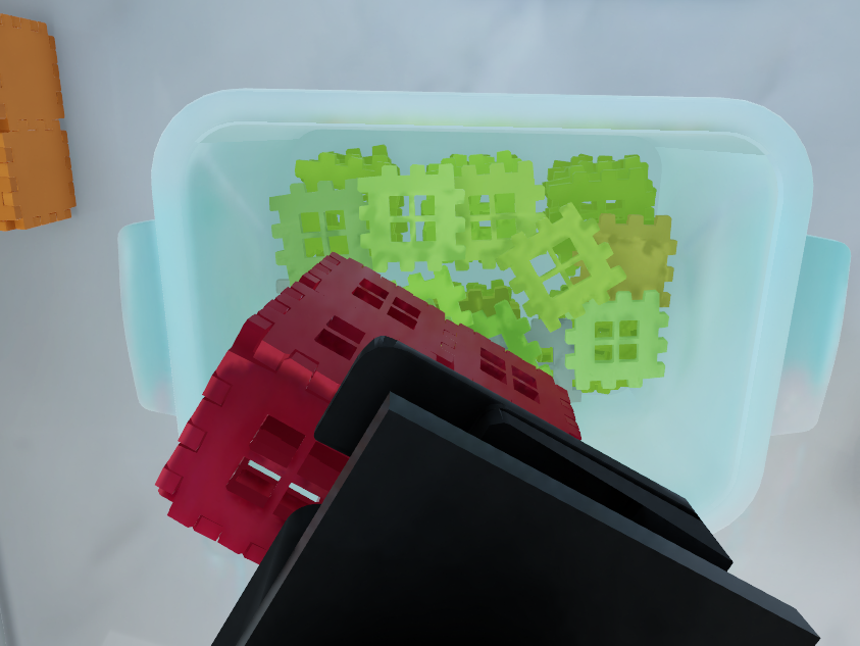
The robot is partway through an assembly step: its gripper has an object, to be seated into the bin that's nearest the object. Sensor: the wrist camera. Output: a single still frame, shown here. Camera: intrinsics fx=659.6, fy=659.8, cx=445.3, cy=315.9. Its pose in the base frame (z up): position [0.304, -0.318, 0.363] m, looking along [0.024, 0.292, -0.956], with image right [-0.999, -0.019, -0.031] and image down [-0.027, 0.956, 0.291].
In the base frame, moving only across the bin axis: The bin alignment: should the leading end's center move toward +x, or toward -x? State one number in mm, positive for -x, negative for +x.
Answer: 21.1
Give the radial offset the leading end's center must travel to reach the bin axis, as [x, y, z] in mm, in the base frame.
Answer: [-21.1, -13.1, 0.0]
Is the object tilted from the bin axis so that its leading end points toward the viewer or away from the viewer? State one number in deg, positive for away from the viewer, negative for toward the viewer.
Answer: 1
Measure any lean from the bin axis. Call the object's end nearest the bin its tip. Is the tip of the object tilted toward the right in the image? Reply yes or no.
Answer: yes
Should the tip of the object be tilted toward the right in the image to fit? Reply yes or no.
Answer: no
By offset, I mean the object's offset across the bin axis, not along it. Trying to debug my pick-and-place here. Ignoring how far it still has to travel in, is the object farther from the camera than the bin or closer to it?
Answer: Farther
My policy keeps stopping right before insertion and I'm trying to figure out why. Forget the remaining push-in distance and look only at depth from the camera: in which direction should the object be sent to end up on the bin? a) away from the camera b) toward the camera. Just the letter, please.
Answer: b
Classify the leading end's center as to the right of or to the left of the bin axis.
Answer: left
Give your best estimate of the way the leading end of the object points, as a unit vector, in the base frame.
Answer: [-0.03, 0.02, -1.00]
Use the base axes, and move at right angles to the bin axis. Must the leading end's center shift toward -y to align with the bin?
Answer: yes
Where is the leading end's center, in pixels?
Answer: (417, 373)
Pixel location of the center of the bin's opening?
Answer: (473, 338)
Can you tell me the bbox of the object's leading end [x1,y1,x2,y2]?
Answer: [272, 247, 565, 487]
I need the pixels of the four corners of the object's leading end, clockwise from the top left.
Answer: (335, 247), (565, 383), (492, 487), (272, 362)
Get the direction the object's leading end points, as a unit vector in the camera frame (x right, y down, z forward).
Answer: [0.06, -0.27, 0.96]
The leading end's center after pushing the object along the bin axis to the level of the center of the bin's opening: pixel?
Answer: (418, 368)
